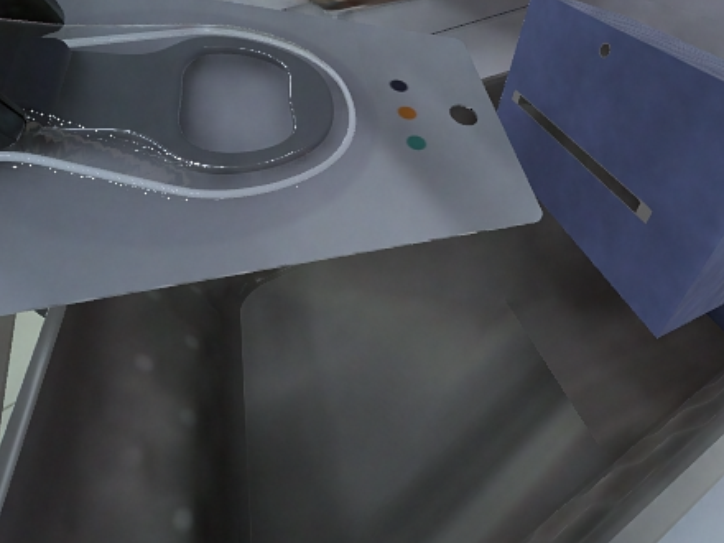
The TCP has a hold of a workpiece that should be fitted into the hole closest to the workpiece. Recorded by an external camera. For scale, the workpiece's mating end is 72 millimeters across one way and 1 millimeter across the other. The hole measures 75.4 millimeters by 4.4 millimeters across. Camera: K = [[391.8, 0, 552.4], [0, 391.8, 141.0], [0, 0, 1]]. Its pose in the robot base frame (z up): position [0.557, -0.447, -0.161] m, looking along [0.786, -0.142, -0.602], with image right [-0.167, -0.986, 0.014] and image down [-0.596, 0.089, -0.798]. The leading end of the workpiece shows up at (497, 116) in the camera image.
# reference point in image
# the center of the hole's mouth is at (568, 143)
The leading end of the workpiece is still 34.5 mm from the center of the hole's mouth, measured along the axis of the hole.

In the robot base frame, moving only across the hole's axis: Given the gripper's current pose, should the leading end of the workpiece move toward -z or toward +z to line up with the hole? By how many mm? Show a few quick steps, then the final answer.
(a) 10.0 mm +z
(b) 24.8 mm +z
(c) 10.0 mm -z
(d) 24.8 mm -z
Move toward the bottom of the picture ≈ 8.6 mm, along [-0.57, 0.10, -0.81]
Move further from the camera ≈ 6.7 mm, along [0.73, 0.51, -0.45]
z: 8.6 × -0.81 + 6.7 × -0.45 = -10.0 mm
Final answer: c
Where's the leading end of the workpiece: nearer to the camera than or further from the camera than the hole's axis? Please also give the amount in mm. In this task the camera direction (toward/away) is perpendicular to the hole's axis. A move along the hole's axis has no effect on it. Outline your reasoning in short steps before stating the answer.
Leading end at (497, 116), hole at (568, 143)
Gap along the axis ≈ 34.5 mm
Pushed straight in, it lands at (581, 120)
Its miss has a component of 12.5 px nearer to the camera
Scale that way ≈ 1.85 px/mm
Offset = 12.5 / 1.85 = 6.8 mm
Final answer: Nearer, 6.8 mm
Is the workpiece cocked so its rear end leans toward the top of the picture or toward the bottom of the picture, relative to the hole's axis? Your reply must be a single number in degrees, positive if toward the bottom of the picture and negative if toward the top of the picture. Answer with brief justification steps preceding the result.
Leading end at (497, 116)
50 mm back along its center line: (300, 109)
If it were straight, that would be at (300, 107)
The difference has a component of 1.6 px toward the bottom of the picture
At about 4.54 px/mm, that's 1.6 / 4.54 = 0.4 mm
Its rear end leans asin(0.4 / 50) = 0° that way
Final answer: 0
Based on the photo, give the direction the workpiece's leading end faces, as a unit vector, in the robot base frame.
[0.37, -0.86, -0.36]
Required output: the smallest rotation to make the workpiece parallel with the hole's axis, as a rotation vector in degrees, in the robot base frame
[0, 0, 0]
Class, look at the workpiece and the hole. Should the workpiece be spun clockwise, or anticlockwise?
anticlockwise
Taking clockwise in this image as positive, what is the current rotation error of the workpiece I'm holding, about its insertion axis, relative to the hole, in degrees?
+19°
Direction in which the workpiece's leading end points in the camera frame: [0.78, -0.01, 0.63]
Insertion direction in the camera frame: [0.78, 0.00, 0.63]
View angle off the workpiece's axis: 59°
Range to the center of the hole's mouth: 14.5 cm
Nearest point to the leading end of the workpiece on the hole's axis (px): (485, 144)
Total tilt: 0°
